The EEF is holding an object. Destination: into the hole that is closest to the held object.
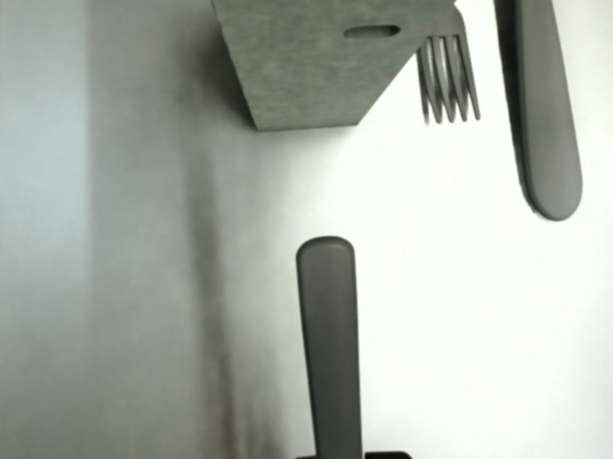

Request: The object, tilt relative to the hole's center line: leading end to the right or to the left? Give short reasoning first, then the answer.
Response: Leading end at x=324, y=237
20 mm back along its center line: x=334, y=388
If it were straight, that would be at x=340, y=418
The difference has a component of 7.6 px to the left
At about 8.4 px/mm, that's 7.6 / 8.4 = 0.9 mm
Its tail end leans asin(0.9 / 20) = 3° that way, so its leading end points to the right
Answer: Right
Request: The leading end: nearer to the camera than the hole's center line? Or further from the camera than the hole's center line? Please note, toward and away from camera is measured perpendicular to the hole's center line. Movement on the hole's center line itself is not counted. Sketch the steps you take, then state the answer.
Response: Leading end at x=324, y=237, hole at x=371, y=32
Gap along the axis ≈ 26.1 mm
Pushed straight in, it lands at x=305, y=27
Its miss has a component of 12.2 px nearer to the camera
Scale that way ≈ 3.15 px/mm
Offset = 12.2 / 3.15 = 3.9 mm
Answer: Nearer
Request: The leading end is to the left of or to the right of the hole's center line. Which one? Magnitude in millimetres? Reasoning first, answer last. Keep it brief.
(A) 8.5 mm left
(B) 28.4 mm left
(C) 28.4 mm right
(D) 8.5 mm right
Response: Leading end at x=324, y=237, hole at x=371, y=32
Gap along the axis ≈ 26.1 mm
Pushed straight in, it lands at x=305, y=27
Its miss has a component of 65.5 px to the left
Scale that way ≈ 7.7 px/mm
Offset = 65.5 / 7.7 = 8.5 mm
Answer: A
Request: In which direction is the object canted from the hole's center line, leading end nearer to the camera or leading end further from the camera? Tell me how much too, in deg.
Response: Nearer, 17 degrees
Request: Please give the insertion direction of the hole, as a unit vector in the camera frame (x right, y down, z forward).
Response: [-0.09, -0.99, 0.13]
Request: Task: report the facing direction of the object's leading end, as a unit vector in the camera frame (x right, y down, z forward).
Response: [-0.06, -0.98, -0.17]
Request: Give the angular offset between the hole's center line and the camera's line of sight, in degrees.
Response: 68 degrees
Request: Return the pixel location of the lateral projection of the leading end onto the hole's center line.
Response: x=393, y=228
